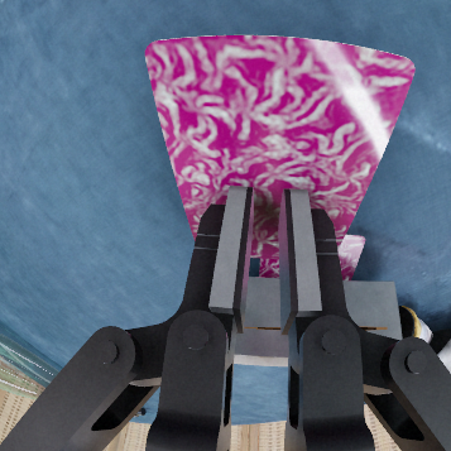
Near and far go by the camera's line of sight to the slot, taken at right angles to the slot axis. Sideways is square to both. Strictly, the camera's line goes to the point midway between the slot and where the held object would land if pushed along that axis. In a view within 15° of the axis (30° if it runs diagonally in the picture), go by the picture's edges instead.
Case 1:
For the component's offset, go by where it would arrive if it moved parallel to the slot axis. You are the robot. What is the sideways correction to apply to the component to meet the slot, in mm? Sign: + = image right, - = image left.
+33.5 mm
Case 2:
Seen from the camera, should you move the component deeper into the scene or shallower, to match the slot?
Shallower
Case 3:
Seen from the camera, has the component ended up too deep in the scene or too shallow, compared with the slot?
Too deep
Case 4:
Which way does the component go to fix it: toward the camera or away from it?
Toward the camera, 14.0 mm.
